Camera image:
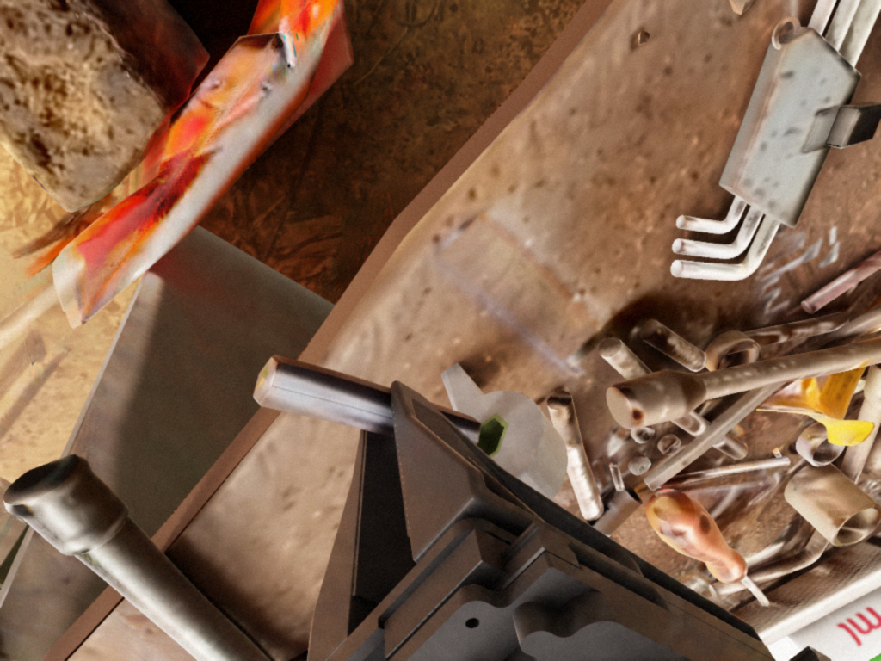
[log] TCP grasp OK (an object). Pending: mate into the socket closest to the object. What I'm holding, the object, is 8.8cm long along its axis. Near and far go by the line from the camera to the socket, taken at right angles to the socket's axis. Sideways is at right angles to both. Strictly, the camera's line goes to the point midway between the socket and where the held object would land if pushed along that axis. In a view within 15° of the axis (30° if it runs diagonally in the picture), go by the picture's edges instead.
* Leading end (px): [471, 436]
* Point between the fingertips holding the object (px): [394, 406]
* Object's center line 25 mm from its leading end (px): [425, 423]
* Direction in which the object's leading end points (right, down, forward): [0.68, 0.30, 0.67]
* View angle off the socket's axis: 46°
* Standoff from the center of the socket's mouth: 2 mm
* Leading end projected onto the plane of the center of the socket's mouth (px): [474, 439]

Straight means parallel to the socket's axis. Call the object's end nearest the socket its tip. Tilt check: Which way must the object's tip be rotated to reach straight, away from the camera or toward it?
The tip must be rotated 11° toward the camera.

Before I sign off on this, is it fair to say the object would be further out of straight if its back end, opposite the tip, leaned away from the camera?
No

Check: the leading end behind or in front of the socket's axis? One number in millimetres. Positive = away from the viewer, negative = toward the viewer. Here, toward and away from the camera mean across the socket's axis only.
4

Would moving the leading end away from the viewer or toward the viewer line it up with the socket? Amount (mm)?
4 mm toward

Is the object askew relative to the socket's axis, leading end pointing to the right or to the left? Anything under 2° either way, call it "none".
Right

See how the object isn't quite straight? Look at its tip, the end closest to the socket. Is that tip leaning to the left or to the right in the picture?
Right
